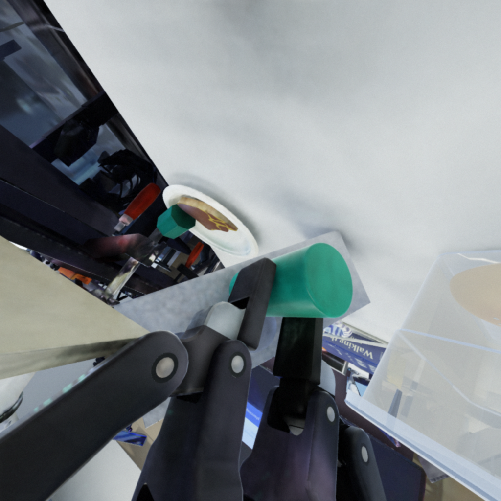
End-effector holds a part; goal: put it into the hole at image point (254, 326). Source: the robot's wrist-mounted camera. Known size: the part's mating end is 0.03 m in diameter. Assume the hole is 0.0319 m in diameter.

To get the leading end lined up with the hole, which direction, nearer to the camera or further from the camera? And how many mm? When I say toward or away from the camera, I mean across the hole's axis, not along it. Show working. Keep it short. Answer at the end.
Leading end at [249, 291], hole at [254, 326]
Gap along the axis ≈ 6.5 mm
Pushed straight in, it lands at [246, 292]
Its miss has a component of 14.3 px nearer to the camera
Scale that way ≈ 1.44 px/mm
Offset = 14.3 / 1.44 = 9.9 mm
So: further, 9.9 mm

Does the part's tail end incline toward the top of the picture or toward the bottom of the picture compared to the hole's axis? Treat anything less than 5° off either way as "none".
up

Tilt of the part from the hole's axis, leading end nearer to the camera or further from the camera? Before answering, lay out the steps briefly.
Leading end at [249, 291]
50 mm back along its center line: [310, 281]
If it were straight, that would be at [282, 288]
The difference has a component of 29.2 px further from the camera
At about 2.21 px/mm, that's 29.2 / 2.21 = 13.2 mm
Its tail end leans asin(13.2 / 50) = 15° that way, so its leading end points nearer to the camera
So: nearer

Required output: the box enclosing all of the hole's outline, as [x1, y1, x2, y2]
[230, 301, 276, 352]

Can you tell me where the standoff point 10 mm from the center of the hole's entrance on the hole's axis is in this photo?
[259, 328]

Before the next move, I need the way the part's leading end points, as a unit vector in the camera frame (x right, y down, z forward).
[-0.54, 0.26, 0.80]
